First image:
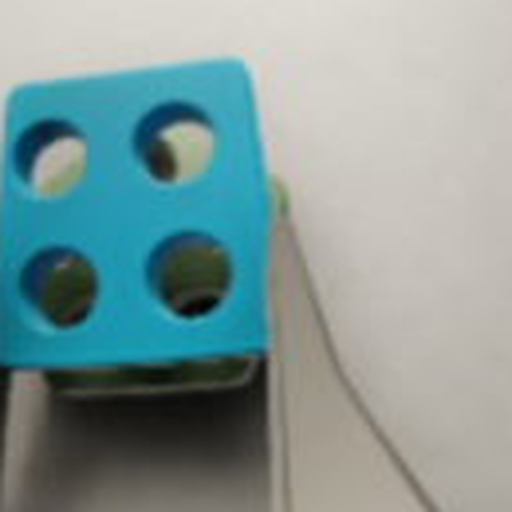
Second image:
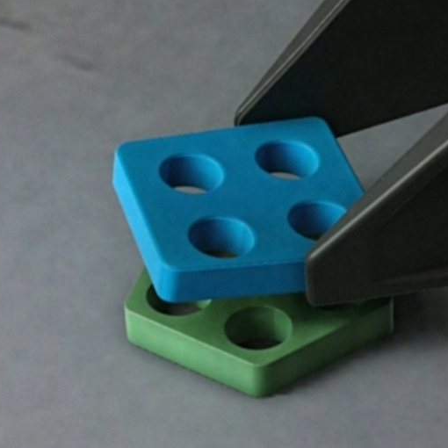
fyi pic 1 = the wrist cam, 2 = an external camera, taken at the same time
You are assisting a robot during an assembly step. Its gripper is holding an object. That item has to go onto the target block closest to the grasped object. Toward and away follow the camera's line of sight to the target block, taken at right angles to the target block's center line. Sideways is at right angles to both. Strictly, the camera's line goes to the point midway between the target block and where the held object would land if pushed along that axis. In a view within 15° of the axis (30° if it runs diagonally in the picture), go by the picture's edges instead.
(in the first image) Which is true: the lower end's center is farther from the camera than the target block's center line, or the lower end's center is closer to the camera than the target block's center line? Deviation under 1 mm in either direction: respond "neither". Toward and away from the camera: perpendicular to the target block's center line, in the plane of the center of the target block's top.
neither
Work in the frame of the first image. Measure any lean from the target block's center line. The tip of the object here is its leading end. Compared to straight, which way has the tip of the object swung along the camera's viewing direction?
Away from the camera
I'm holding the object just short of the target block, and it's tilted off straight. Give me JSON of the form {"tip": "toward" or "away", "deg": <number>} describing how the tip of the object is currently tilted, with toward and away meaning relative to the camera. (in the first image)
{"tip": "away", "deg": 5}
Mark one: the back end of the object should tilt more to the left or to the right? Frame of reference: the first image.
right
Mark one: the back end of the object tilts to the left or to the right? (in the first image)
left
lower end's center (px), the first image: (137, 221)
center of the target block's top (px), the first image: (141, 253)
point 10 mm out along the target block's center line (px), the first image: (128, 234)
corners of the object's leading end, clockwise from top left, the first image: (10, 106), (258, 69), (292, 352), (12, 371)
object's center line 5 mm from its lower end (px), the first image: (128, 215)
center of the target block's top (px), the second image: (258, 276)
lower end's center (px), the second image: (245, 228)
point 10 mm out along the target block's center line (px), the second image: (256, 236)
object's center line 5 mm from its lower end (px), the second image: (248, 208)
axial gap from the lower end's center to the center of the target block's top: 11.1 mm
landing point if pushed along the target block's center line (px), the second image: (248, 272)
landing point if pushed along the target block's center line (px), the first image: (151, 243)
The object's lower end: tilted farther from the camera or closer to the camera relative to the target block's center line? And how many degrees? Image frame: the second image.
1 degree farther
